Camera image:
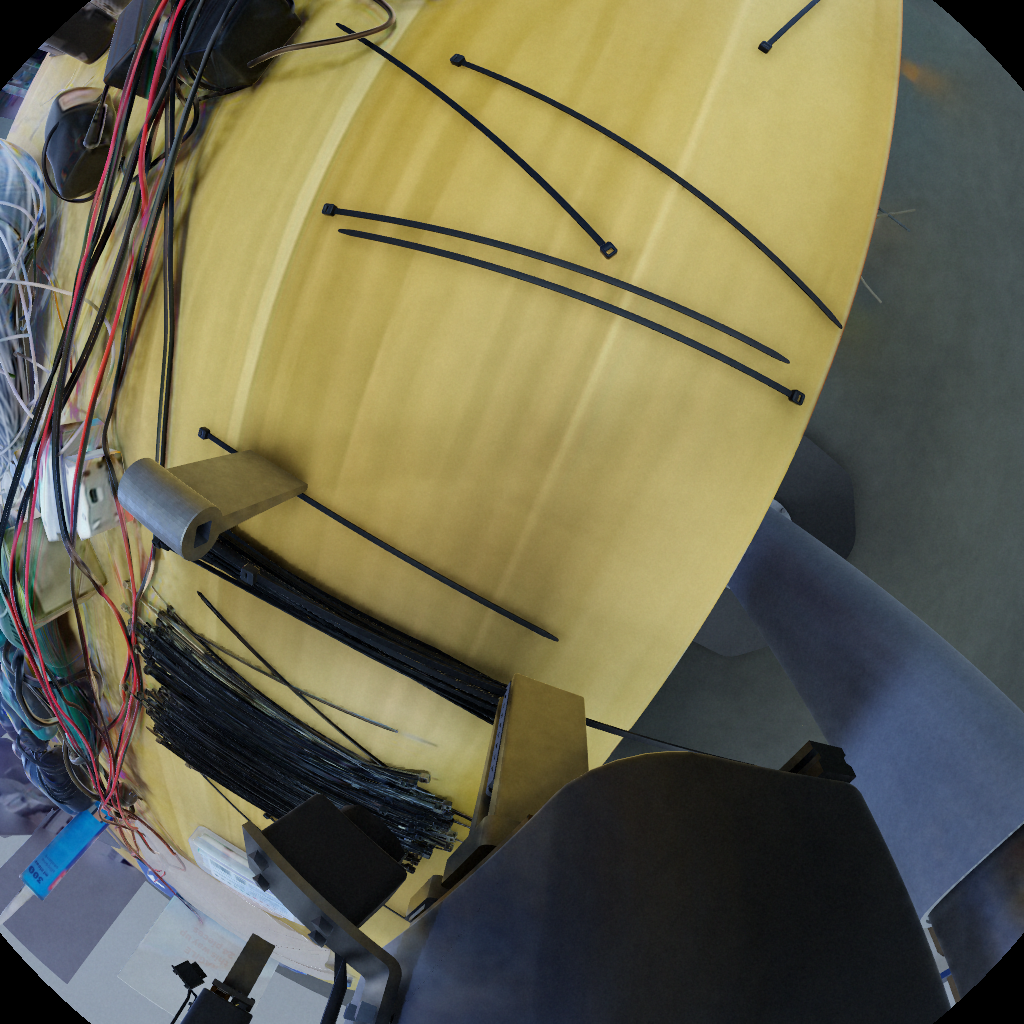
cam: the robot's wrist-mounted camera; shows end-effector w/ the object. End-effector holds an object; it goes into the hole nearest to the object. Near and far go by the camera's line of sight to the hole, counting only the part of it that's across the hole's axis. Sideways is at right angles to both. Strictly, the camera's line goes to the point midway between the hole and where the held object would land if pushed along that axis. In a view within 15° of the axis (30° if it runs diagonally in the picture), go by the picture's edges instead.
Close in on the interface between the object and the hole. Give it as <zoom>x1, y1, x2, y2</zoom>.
<zoom>170, 490, 300, 620</zoom>
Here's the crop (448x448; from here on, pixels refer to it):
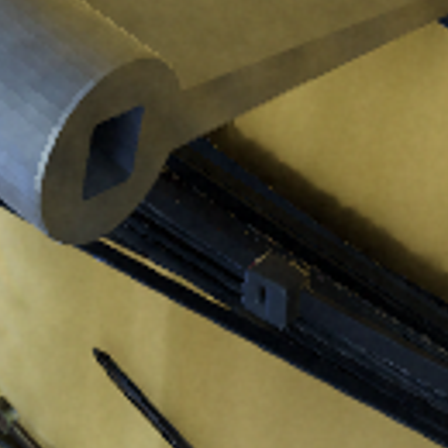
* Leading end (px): (253, 277)
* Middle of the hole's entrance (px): (112, 152)
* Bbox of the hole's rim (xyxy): [80, 103, 145, 203]
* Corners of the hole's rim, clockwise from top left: (93, 125), (145, 103), (131, 178), (80, 203)
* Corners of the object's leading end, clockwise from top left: (243, 265), (267, 247), (263, 289), (240, 308)
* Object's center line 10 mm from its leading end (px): (336, 324)
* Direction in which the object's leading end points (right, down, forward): [-0.92, -0.40, -0.03]
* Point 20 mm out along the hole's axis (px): (261, 260)
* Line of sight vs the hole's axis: 58°
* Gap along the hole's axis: 0.0178 m
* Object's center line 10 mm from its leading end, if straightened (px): (332, 332)
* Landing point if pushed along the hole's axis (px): (124, 184)
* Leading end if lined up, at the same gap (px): (243, 248)
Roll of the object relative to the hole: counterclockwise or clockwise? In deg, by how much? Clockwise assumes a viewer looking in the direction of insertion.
Hard to tell from this view: somewhere between 2° counterclockwise and 32° counterclockwise. A closer look or another angle would help.
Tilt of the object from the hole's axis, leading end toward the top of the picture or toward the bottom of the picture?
Down
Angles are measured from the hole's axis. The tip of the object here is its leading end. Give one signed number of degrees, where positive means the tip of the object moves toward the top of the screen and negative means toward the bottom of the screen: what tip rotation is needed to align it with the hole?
5
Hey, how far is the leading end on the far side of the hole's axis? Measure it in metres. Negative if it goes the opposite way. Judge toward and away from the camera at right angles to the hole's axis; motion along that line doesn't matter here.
0.0053
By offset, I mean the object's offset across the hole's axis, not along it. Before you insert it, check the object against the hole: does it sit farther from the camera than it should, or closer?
Farther
